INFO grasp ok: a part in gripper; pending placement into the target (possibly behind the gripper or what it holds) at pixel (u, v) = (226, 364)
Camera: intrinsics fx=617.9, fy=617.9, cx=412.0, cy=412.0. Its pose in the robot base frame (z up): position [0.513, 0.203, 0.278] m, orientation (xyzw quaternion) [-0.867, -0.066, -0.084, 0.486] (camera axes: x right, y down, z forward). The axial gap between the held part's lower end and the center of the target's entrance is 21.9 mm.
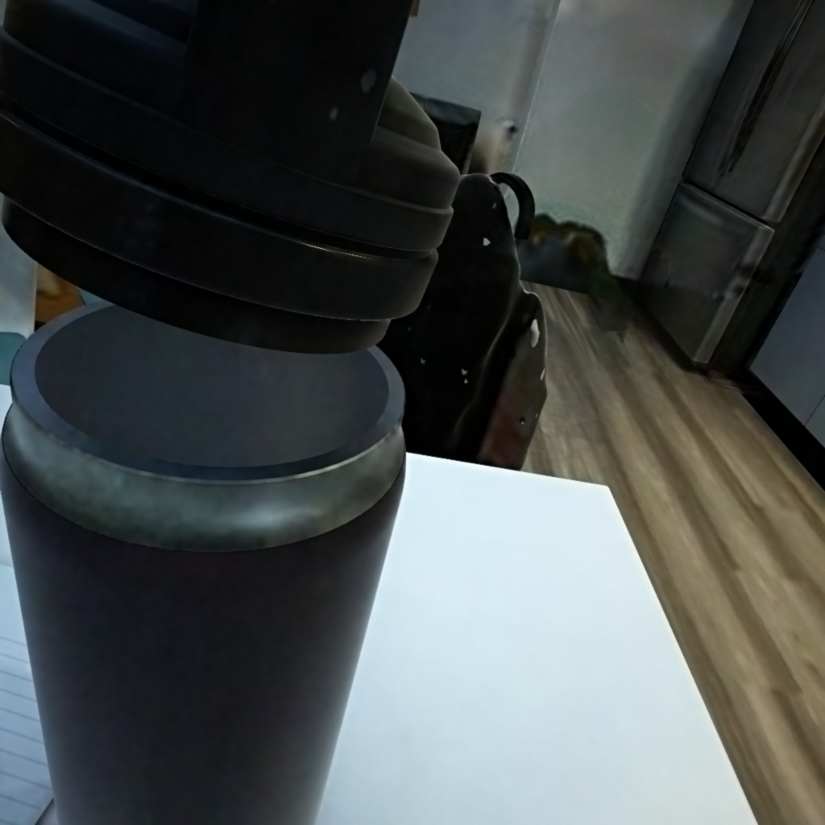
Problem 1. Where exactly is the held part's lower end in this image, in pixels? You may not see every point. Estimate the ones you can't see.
x=217, y=265
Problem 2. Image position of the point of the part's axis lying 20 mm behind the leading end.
x=245, y=161
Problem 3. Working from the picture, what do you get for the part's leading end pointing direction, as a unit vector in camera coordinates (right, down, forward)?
[-0.37, 0.84, 0.40]
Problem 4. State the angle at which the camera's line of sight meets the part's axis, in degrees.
73
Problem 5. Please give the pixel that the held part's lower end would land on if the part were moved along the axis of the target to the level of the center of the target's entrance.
x=212, y=364
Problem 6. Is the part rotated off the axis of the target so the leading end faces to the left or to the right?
Left
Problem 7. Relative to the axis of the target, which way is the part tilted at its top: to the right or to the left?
Right
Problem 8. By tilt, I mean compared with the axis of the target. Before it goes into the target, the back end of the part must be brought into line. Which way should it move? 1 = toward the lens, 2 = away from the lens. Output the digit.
1
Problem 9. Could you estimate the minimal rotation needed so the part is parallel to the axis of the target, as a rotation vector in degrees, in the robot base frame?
[6, -10, 0]
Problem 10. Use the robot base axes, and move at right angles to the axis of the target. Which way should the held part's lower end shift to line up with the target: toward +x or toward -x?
+x
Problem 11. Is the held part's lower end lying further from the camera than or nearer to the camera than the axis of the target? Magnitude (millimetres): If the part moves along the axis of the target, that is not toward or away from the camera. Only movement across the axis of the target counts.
0.3 mm nearer
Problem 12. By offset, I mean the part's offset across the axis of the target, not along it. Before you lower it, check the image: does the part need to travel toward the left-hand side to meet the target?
No
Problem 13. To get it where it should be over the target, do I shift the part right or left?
right
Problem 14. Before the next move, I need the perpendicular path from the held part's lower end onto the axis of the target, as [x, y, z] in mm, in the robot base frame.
[2.7, 1.1, 0.0]
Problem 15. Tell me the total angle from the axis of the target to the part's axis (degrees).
12
